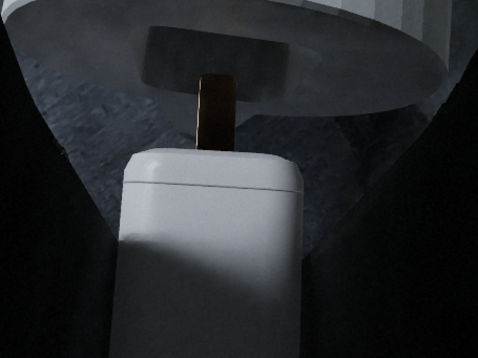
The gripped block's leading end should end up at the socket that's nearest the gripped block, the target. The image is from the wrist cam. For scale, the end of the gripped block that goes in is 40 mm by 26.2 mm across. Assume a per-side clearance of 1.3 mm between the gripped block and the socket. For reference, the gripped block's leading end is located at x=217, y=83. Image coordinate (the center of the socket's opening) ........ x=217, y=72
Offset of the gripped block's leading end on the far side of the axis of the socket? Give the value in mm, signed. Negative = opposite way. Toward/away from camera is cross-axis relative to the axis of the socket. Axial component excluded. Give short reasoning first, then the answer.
Leading end at x=217, y=83, socket at x=217, y=72
Gap along the axis ≈ 1.6 mm
Pushed straight in, it lands at x=218, y=74
Its miss has a component of 2.3 px further from the camera
Scale that way ≈ 1.41 px/mm
Offset = 2.3 / 1.41 = 1.6 mm
So: 1.6

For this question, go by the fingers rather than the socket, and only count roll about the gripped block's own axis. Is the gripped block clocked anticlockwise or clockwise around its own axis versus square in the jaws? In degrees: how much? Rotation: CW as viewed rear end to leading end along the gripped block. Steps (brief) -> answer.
Across its leading end, its midline runs from x=200, y=82 to x=235, y=84
Square in the fingers, that would run from x=200, y=82 to x=235, y=84
So it's rolled about 0°
So: 0°

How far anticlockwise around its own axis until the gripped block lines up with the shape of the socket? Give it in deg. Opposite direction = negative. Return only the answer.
-3

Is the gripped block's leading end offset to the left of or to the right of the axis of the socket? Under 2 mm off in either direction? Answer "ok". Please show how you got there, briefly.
Leading end at x=217, y=83, socket at x=217, y=72
Gap along the axis ≈ 1.6 mm
Pushed straight in, it lands at x=218, y=74
Its miss has a component of 1.5 px to the right
Scale that way ≈ 5.74 px/mm
Offset = 1.5 / 5.74 = 0.3 mm
So: ok

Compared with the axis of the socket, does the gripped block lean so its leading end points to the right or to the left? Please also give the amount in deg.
4° left

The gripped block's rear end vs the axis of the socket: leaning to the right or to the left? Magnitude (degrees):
4° right

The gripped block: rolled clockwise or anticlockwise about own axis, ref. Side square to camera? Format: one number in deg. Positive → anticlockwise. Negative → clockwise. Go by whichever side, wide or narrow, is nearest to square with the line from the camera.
0
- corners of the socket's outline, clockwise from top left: x=124, y=20, x=332, y=49, x=278, y=106, x=142, y=87
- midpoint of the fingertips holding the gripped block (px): x=207, y=269
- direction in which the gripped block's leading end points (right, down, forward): [0.06, -0.98, 0.19]
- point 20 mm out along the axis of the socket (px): x=202, y=187
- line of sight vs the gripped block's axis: 77°
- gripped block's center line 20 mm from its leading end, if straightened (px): x=202, y=197
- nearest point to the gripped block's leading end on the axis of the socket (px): x=216, y=81
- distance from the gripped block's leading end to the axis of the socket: 1.6 mm
